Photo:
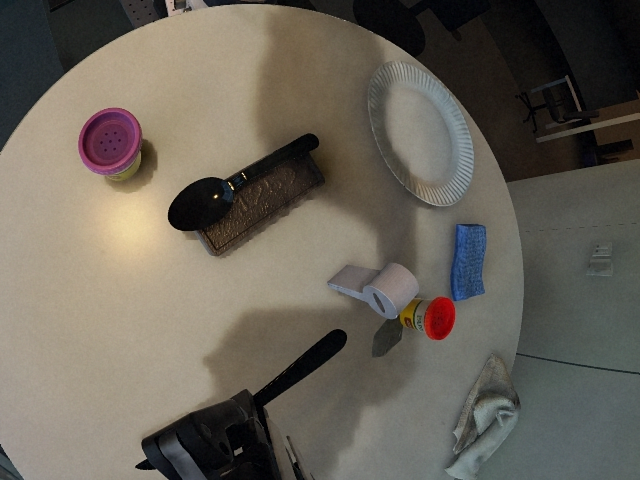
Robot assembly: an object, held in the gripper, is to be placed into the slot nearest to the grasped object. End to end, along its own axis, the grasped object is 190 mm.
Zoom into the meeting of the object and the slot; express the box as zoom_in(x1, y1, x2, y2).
zoom_in(270, 240, 480, 450)
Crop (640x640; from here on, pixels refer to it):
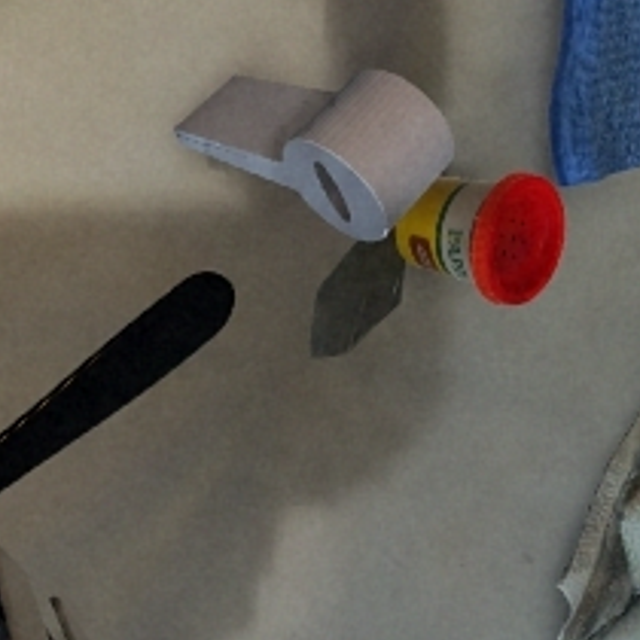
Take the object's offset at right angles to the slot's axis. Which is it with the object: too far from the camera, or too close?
Too close to the camera, 16 mm.
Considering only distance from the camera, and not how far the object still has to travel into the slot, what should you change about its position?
Move it farther from the camera
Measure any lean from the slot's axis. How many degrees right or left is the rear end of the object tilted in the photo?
4° left.
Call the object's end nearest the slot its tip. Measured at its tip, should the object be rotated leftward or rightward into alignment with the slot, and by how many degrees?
Leftward, 4°
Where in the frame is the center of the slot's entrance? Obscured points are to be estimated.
(332, 192)
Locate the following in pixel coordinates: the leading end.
(230, 283)
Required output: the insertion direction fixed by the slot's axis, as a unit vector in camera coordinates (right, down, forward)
[0.72, -0.57, 0.40]
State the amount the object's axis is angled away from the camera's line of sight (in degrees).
75 degrees
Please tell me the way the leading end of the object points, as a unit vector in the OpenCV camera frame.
[0.77, -0.52, 0.38]
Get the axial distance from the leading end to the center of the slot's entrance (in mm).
43 mm
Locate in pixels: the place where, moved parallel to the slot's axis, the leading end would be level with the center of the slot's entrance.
(344, 168)
